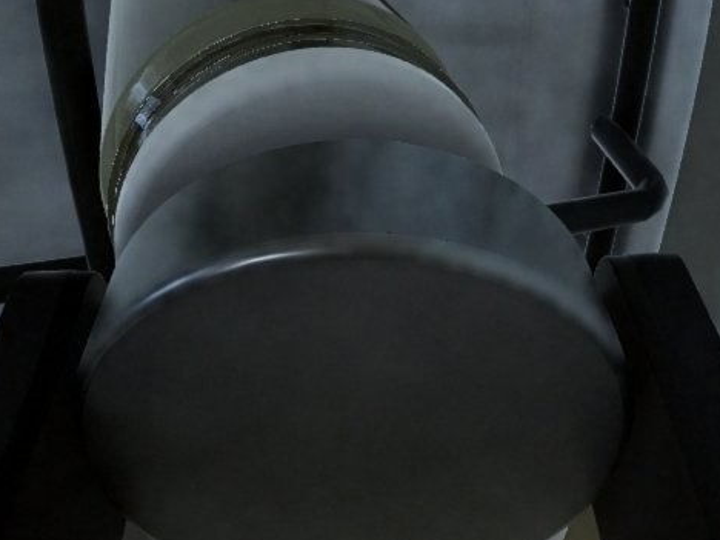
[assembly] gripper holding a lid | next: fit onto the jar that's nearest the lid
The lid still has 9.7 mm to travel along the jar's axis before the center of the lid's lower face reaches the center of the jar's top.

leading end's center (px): (352, 355)
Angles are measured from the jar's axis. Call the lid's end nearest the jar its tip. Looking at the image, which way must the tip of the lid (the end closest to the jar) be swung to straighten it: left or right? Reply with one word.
left
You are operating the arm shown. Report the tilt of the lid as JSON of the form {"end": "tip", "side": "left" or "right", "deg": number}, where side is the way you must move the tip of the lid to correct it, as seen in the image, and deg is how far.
{"end": "tip", "side": "left", "deg": 14}
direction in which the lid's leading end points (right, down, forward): [0.01, -0.51, 0.86]
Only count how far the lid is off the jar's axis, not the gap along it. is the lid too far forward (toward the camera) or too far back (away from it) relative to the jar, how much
too far back, 4 mm
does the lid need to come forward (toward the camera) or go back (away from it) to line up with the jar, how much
forward, 4 mm
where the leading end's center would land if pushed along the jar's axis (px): (326, 289)
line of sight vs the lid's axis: 45°
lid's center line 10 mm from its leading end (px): (353, 442)
